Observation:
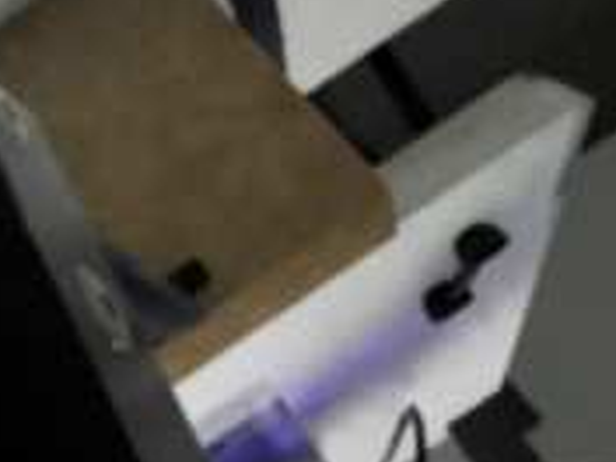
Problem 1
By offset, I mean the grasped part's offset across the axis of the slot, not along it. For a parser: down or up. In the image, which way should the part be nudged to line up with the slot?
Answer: up
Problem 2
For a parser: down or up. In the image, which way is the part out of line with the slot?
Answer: down
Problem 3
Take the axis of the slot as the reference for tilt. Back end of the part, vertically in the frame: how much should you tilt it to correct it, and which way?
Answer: 4°, up
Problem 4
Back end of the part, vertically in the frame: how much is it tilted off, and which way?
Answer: 4°, down
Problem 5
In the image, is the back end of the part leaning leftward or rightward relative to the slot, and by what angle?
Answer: Leftward, 4°
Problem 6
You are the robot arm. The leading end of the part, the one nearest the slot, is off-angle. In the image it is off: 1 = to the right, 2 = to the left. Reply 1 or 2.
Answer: 1
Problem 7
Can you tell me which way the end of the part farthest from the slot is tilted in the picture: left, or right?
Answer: Left
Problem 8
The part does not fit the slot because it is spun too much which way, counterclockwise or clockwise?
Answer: clockwise
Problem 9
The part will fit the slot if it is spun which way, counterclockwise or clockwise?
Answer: counterclockwise
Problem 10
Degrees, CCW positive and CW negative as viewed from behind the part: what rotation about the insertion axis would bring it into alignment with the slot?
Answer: 15°
